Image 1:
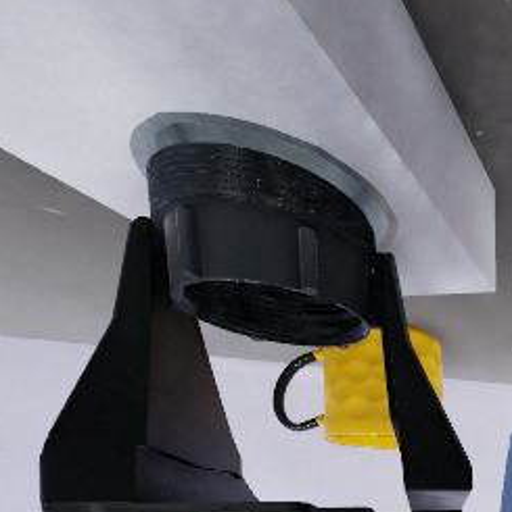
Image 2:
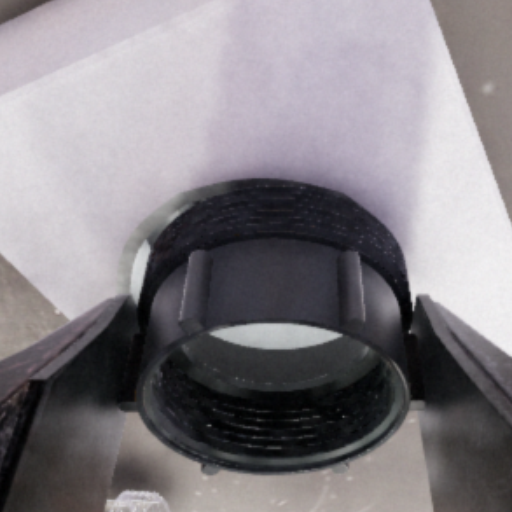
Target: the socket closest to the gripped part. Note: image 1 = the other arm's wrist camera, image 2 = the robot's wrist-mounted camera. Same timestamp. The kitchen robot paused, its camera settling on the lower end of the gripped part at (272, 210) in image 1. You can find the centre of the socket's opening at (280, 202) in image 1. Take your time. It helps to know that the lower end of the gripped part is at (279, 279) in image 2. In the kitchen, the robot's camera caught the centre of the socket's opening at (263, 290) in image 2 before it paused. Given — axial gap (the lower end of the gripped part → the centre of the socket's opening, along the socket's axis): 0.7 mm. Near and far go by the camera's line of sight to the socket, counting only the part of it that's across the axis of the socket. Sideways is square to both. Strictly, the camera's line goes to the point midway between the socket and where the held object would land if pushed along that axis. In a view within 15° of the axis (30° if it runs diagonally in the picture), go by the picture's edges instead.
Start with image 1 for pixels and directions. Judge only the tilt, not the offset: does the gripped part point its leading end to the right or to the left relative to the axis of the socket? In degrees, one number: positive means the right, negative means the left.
-1
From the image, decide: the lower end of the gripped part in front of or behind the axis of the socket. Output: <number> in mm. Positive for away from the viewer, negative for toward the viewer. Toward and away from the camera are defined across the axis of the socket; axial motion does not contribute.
4.9
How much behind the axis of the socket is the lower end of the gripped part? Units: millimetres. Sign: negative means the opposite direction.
4.9
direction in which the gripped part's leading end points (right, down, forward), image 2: [-0.02, -0.65, 0.76]
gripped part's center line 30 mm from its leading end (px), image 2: (276, 397)
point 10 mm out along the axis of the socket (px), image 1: (282, 237)
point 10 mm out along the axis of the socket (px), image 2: (262, 325)
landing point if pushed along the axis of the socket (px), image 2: (279, 277)
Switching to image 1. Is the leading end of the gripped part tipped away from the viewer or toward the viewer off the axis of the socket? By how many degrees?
away, 1 degree
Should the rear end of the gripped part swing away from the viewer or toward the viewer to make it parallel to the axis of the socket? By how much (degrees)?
away, 1 degree
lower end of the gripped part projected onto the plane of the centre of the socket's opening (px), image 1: (272, 208)
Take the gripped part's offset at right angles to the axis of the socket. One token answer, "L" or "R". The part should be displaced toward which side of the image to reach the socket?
R
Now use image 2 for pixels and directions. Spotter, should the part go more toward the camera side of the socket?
No
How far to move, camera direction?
4.3 mm away from the camera.
